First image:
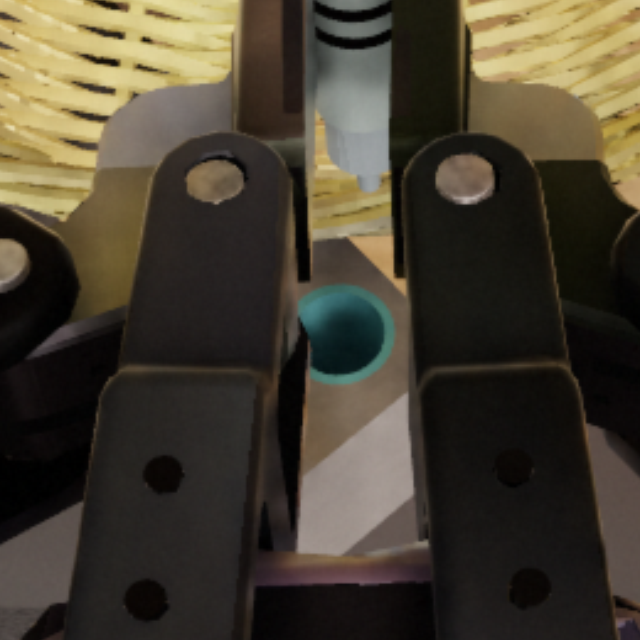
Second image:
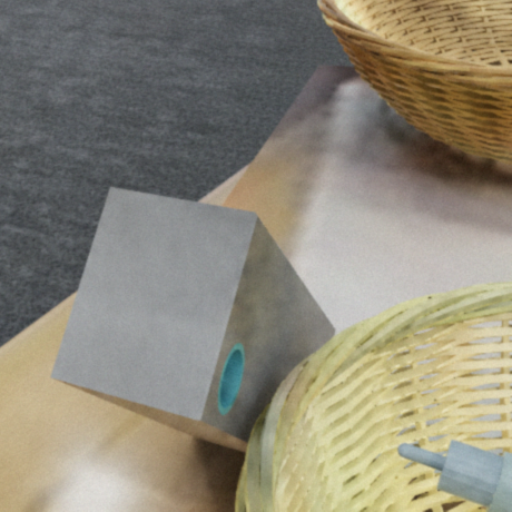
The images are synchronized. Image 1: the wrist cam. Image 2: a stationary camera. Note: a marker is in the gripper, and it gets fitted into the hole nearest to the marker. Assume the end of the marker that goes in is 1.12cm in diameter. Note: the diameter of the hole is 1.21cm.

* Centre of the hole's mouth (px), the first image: (339, 333)
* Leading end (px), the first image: (369, 188)
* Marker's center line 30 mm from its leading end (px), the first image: (357, 10)
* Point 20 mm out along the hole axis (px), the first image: (331, 256)
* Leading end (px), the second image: (397, 447)
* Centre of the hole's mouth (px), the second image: (231, 378)
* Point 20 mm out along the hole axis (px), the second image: (330, 405)
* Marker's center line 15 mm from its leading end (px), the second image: (484, 478)
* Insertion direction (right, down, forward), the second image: [-0.87, -0.18, 0.45]
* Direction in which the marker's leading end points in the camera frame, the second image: [-0.88, -0.27, 0.38]
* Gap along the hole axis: 34 mm
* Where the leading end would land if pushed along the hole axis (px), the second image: (222, 399)
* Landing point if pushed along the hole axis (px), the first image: (378, 325)

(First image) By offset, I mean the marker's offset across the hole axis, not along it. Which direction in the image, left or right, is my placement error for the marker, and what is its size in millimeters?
Right, 5 mm

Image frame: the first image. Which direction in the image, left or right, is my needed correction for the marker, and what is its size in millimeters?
Left, 5 mm

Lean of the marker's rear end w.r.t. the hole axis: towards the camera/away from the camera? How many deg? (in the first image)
Away, 6 deg

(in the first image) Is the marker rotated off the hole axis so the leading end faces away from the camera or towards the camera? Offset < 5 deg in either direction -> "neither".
Towards

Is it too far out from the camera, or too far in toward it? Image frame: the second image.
Too far in toward the camera, 3 mm.

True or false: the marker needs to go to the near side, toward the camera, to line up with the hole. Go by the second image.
False
